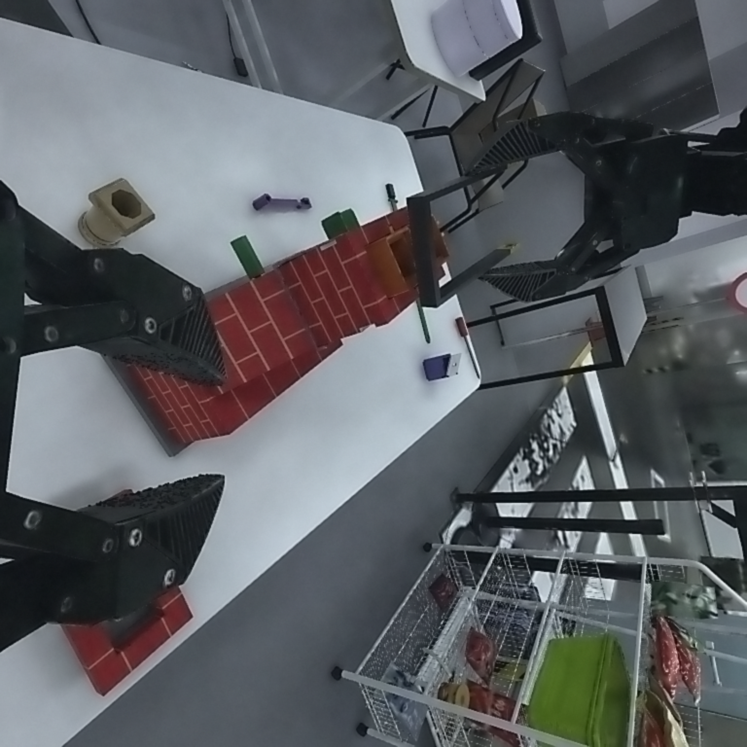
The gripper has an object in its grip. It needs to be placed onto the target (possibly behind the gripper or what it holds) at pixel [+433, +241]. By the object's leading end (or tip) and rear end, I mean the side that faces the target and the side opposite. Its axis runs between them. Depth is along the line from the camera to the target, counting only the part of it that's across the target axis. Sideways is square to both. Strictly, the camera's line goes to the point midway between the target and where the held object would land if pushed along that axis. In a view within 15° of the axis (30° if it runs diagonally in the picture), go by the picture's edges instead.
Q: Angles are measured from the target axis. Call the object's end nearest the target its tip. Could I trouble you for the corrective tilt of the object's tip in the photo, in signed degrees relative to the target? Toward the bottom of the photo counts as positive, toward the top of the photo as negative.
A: +19°
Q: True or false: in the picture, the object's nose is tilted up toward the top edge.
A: True
